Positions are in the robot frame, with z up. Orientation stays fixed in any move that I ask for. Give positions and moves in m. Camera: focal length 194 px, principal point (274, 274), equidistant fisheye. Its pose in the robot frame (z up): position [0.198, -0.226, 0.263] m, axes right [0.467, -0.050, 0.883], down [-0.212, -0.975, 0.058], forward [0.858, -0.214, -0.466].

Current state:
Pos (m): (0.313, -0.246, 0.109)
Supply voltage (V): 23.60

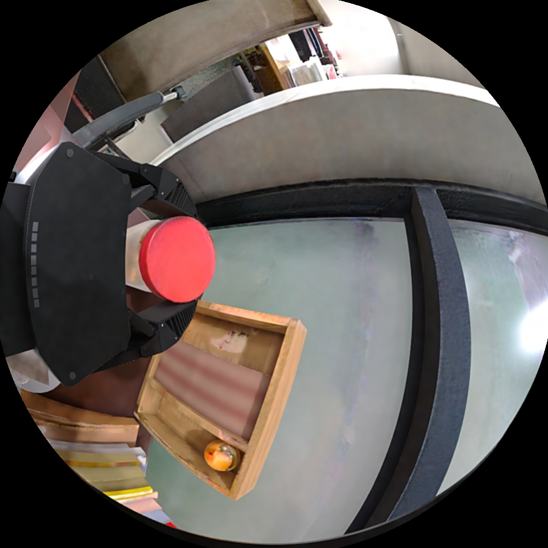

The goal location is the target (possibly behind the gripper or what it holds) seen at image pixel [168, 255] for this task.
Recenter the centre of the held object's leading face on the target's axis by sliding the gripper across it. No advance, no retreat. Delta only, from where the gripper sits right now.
(-0.003, 0.004, 0.000)

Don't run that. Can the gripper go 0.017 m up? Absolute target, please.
(0.313, -0.246, 0.126)
